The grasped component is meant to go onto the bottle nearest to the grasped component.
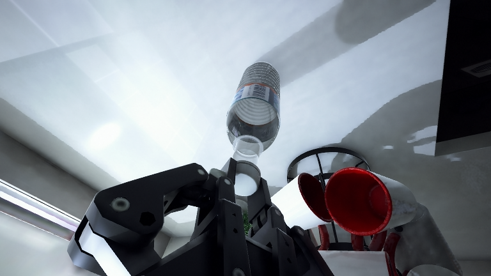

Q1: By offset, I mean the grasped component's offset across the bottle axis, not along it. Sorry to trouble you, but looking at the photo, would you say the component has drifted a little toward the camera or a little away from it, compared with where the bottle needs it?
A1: away
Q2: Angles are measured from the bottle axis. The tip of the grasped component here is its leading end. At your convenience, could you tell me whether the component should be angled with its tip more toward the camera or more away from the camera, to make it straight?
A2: Toward
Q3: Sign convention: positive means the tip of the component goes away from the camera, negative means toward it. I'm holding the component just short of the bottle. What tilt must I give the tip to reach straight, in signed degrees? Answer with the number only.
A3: -7
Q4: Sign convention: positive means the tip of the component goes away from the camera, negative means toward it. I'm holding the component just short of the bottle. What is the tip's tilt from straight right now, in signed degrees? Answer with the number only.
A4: 7
